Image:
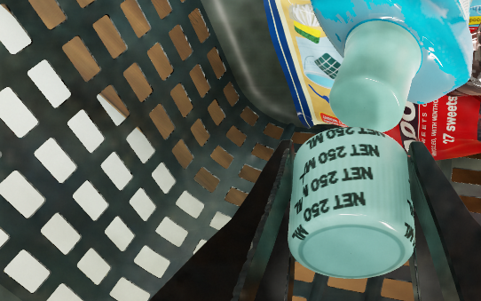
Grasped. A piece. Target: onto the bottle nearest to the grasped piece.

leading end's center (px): (351, 163)
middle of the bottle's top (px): (364, 108)
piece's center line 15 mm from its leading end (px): (351, 207)
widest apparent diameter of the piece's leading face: 113 px
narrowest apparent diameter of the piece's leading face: 73 px
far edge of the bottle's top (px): (356, 132)
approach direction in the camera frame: [0.26, -0.66, 0.71]
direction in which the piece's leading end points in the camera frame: [0.02, -0.68, 0.73]
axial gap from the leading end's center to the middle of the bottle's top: 18.9 mm
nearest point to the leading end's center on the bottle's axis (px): (350, 152)
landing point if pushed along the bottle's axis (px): (365, 119)
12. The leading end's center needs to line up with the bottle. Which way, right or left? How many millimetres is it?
1.3 mm left
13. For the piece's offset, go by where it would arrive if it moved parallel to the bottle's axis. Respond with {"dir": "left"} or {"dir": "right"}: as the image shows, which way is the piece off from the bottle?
{"dir": "right"}
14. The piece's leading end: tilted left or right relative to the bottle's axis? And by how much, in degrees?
14° left
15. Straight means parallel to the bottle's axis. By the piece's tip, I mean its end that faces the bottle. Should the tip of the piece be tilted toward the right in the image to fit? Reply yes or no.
yes
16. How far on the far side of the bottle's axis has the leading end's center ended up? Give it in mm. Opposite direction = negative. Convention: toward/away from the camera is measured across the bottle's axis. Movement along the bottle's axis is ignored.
4.7
